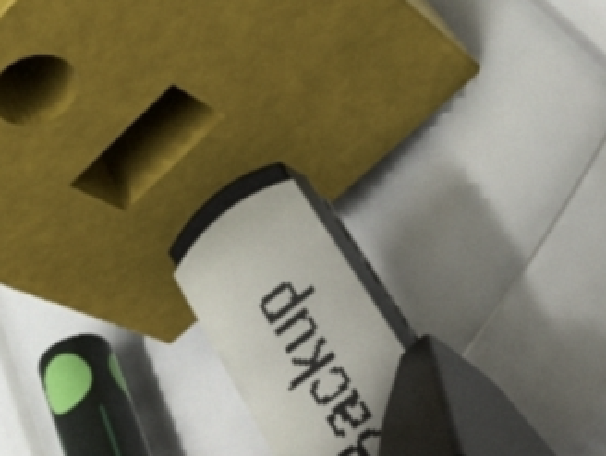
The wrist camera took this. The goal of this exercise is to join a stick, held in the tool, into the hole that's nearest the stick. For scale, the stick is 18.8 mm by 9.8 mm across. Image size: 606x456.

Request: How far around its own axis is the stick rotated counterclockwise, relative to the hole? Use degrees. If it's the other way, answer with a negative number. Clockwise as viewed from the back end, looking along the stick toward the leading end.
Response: -5
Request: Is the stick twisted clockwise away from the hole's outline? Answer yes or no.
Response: Yes
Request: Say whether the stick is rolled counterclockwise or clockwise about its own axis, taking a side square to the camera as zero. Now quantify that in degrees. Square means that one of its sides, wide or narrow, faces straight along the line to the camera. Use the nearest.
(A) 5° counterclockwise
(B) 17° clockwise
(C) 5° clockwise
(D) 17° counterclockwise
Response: D
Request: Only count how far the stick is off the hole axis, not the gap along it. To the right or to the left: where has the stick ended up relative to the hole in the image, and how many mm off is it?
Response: To the right, 6.5 mm
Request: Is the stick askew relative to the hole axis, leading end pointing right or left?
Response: left
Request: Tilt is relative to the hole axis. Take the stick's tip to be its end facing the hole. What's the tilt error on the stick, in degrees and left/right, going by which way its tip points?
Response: 4° left
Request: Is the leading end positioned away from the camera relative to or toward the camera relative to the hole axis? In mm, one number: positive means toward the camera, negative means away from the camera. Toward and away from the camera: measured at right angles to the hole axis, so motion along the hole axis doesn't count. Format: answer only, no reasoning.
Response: 0.2
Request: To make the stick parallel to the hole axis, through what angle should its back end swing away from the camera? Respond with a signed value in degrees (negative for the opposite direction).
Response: -12
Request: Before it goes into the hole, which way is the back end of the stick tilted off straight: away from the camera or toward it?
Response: The back end is tilted 12° away from the camera.
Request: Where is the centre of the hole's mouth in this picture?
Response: (147, 150)
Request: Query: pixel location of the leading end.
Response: (229, 200)
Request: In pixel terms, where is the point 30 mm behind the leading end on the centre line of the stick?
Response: (355, 405)
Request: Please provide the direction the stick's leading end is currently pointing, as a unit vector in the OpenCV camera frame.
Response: [-0.47, -0.75, 0.47]
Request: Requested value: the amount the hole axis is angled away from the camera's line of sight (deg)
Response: 48°
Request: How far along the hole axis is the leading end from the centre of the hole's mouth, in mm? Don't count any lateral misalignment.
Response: 13.7 mm
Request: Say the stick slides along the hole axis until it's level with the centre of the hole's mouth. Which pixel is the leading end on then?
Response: (192, 127)
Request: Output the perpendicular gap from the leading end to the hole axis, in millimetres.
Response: 6.6 mm
